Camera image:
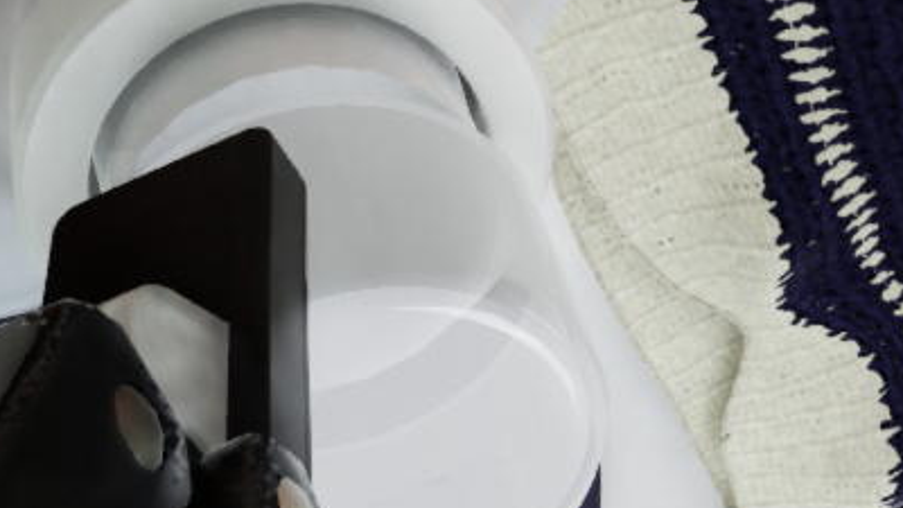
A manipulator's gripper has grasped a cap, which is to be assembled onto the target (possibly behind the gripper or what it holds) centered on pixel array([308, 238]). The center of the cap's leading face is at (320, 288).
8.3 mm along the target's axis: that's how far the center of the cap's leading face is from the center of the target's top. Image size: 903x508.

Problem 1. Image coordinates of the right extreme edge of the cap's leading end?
(545, 230)

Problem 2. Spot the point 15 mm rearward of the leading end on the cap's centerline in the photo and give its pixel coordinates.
(347, 390)

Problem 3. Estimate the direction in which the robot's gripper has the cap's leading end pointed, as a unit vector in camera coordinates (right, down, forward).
[-0.22, -0.59, 0.77]

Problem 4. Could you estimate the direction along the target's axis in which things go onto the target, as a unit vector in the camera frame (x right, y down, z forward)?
[-0.21, -0.55, 0.81]

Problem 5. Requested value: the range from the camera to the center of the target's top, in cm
18.4 cm

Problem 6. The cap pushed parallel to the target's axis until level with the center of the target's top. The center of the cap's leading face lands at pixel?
(308, 241)

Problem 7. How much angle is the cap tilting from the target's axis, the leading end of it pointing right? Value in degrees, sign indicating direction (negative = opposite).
0

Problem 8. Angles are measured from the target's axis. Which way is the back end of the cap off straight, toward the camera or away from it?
Away from the camera, by 3°.
